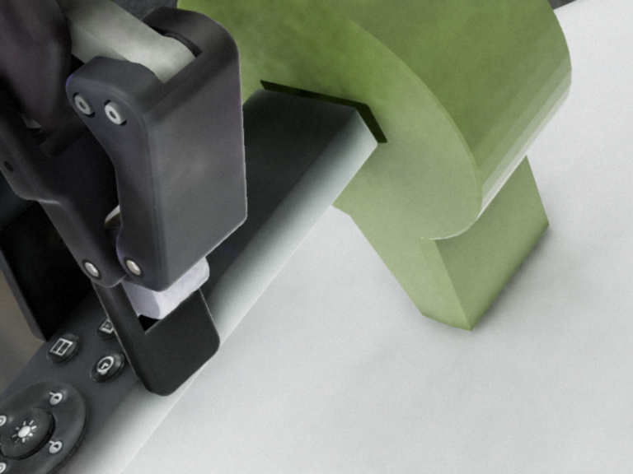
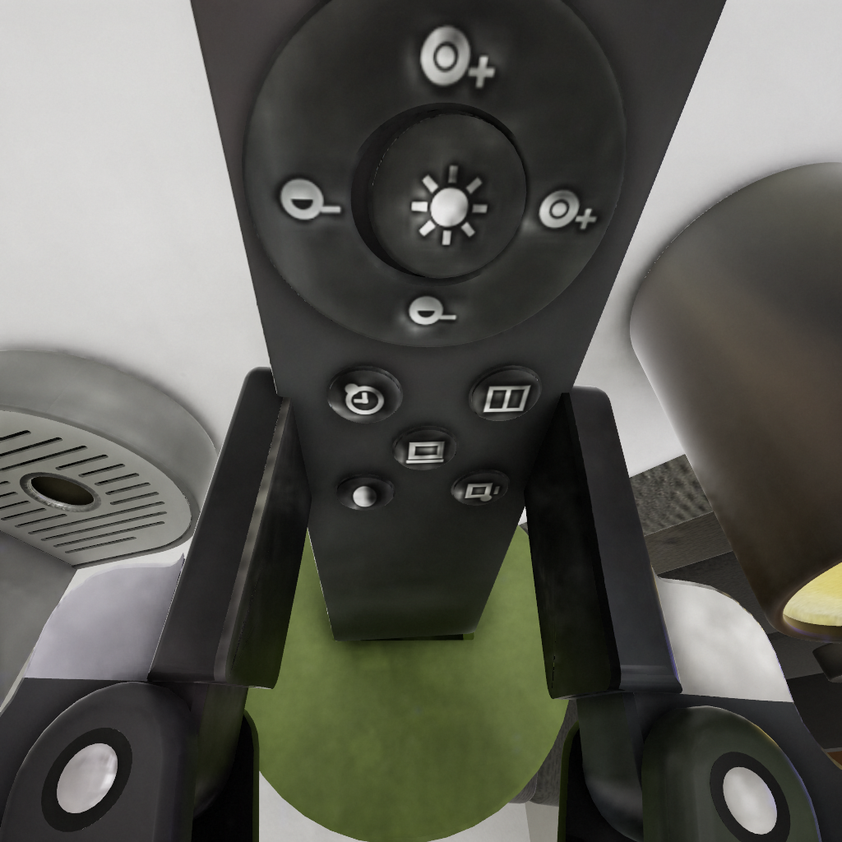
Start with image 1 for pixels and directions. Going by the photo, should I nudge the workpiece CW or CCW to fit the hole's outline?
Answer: Nudge it 3° CW.
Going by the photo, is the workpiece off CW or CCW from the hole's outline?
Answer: It's off 3° CCW.
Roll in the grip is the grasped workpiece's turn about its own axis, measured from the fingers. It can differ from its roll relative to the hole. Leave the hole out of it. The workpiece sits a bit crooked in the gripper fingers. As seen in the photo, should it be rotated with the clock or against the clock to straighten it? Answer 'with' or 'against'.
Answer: with
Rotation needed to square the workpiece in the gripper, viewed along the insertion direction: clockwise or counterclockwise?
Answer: Clockwise
